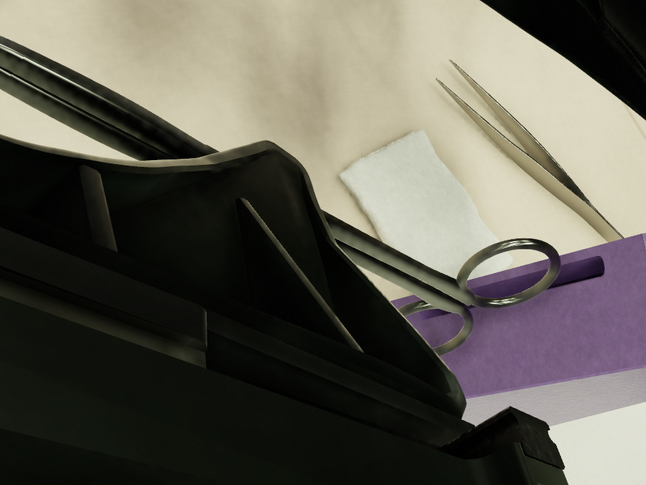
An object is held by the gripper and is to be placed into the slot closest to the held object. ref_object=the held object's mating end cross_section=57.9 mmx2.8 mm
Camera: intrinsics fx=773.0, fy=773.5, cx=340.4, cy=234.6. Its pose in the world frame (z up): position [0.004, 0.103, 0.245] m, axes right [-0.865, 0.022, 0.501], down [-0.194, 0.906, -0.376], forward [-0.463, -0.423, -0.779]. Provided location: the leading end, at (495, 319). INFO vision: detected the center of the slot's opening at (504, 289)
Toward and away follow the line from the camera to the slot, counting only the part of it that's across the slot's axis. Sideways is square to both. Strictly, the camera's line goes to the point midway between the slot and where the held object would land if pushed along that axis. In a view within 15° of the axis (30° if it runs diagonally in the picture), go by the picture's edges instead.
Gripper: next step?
Tilt the object's tail end 7.9° toward the camera, pivoting on its leading end. Twist it 17.6° clockwise, as seen from its tail end. Shift the object 9.0 mm up in the image and 6.9 mm away from the camera. Then slide it straight in.

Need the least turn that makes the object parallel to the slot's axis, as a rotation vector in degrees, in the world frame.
[-2, -7, 4]

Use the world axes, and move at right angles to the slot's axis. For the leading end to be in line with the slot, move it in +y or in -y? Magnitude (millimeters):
11.3 mm -y

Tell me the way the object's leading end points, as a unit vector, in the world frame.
[-0.96, 0.08, -0.28]

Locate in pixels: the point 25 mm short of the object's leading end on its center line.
(443, 292)

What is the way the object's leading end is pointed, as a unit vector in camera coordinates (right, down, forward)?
[0.69, 0.36, 0.63]

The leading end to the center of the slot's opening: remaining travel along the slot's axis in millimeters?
7.5 mm

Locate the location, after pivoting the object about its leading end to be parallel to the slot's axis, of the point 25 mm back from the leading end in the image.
(453, 296)

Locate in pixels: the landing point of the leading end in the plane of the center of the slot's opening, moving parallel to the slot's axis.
(507, 325)

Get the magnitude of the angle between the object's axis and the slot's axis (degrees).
8.0
